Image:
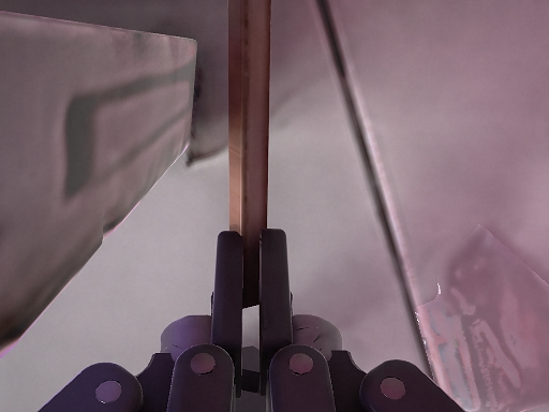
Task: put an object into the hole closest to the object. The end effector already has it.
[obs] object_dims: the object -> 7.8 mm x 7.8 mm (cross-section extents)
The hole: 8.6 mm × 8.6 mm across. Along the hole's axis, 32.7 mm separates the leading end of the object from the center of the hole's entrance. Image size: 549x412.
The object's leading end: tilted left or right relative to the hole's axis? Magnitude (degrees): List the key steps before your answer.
Leading end at (247, 300)
50 mm back along its center line: (248, 122)
If it were straight, that would be at (289, 138)
The difference has a component of 44.9 px left
At about 4.14 px/mm, that's 44.9 / 4.14 = 10.8 mm
Its tail end leans asin(10.8 / 50) = 12° that way, so its leading end points right
Answer: right, 12°

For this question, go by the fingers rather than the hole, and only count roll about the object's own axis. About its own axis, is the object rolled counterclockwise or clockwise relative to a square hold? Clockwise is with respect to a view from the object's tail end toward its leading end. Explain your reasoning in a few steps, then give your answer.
Across its leading end, its midline runs from (234, 303) to (260, 297)
Square in the fingers, that would run from (233, 300) to (261, 300)
So it's rolled about 26° counterclockwise
Answer: counterclockwise

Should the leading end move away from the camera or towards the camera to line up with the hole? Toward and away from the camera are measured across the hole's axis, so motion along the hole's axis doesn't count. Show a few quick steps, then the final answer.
Leading end at (247, 300), hole at (248, 380)
Gap along the axis ≈ 32.7 mm
Pushed straight in, it lands at (226, 383)
Its miss has a component of 8.9 px towards the camera
Scale that way ≈ 2.45 px/mm
Offset = 8.9 / 2.45 = 3.6 mm
Answer: away

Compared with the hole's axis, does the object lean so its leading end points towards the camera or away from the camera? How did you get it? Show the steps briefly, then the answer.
If it were straight, the object would be seen about 51° from end-on
It's seen about 60° from end-on
Its tail end leans 60 - 51 = 9° away from the camera, so its leading end points towards the camera
Answer: towards

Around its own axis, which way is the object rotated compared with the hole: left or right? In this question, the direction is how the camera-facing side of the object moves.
right

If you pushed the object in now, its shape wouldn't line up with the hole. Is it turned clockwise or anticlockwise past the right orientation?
It's turned anticlockwise past it.

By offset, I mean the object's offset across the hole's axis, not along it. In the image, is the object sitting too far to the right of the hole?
No

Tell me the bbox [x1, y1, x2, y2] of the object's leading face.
[228, 291, 266, 310]

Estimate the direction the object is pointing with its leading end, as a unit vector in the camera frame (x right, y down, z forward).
[-0.02, 0.93, 0.36]
